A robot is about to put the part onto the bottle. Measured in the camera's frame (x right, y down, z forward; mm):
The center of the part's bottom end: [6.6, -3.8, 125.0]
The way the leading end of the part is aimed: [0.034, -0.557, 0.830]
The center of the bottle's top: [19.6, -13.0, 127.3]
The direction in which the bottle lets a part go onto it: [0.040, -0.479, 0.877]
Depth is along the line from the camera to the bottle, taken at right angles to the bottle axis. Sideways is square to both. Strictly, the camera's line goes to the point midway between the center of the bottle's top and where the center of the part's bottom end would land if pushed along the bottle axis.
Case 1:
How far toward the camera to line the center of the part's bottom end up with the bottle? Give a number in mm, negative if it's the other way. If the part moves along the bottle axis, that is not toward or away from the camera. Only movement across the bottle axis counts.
5

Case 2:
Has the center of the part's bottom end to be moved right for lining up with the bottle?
Yes

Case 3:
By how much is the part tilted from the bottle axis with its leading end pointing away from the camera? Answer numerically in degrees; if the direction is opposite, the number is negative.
-5
